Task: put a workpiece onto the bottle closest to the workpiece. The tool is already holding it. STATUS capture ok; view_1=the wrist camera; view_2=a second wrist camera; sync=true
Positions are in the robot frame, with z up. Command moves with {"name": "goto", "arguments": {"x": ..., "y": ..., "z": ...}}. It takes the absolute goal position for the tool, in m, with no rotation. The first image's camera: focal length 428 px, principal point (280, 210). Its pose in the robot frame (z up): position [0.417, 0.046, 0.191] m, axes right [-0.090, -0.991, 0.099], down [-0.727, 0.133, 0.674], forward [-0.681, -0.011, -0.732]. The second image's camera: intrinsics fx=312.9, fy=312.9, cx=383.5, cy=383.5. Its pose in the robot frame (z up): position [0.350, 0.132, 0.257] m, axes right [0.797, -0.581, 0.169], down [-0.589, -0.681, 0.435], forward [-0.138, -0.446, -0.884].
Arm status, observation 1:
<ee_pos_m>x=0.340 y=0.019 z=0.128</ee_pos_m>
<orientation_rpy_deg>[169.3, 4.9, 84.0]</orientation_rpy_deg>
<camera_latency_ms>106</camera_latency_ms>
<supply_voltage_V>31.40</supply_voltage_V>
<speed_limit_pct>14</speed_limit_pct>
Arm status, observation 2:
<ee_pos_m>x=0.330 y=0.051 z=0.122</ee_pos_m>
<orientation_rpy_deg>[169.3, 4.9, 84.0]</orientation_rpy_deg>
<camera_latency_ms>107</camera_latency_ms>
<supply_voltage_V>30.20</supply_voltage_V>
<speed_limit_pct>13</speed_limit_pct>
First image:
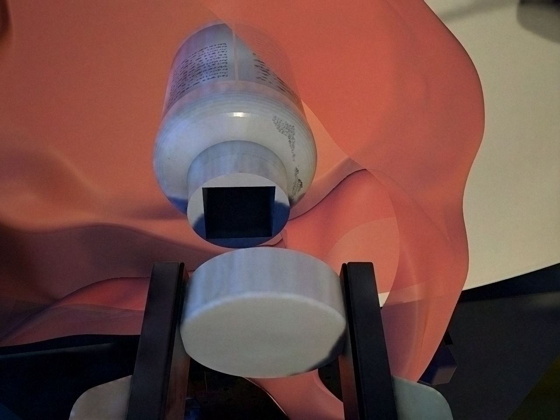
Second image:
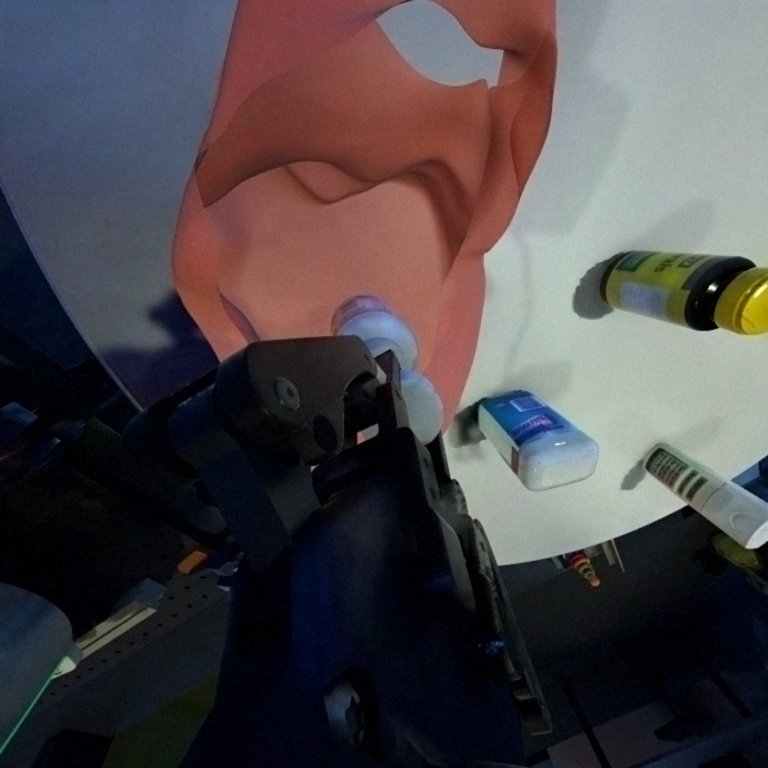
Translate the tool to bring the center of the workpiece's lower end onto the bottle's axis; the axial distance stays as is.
{"name": "goto", "arguments": {"x": 0.331, "y": 0.057, "z": 0.122}}
